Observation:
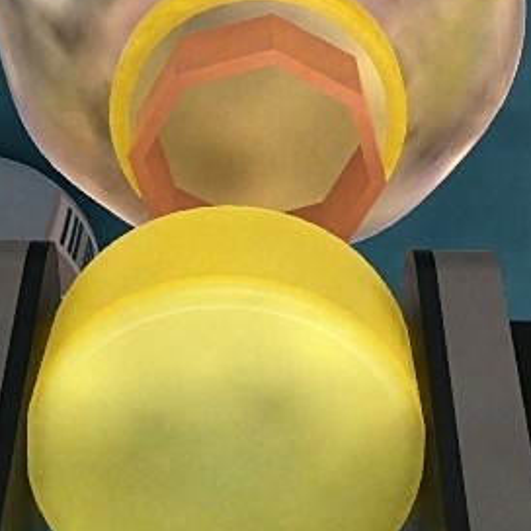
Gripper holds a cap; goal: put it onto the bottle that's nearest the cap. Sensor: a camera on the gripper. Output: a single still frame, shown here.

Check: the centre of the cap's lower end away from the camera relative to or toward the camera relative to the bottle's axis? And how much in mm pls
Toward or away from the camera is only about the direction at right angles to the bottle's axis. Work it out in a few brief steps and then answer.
Leading end at (230, 360), bottle at (258, 170)
Gap along the axis ≈ 19.6 mm
Pushed straight on, it lands at (234, 244)
Its miss has a component of 74.5 px away from the camera
Scale that way ≈ 9.49 px/mm
Offset = 74.5 / 9.49 = 7.9 mm
Answer: Away, 7.9 mm

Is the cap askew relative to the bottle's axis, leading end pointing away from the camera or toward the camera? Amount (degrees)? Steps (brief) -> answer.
Leading end at (230, 360)
10 mm back along its center line: (226, 434)
If it were straight, that would be at (228, 436)
The difference has a component of 2.2 px toward the camera
At about 11.05 px/mm, that's 2.2 / 11.05 = 0.2 mm
Its rear end leans asin(0.2 / 10) = 1° that way, so its leading end points away from the camera
Answer: Away, 1°
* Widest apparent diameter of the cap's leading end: 359 px
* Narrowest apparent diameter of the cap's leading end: 307 px
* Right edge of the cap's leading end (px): (409, 364)
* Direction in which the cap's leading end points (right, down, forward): [-0.01, -0.37, 0.93]
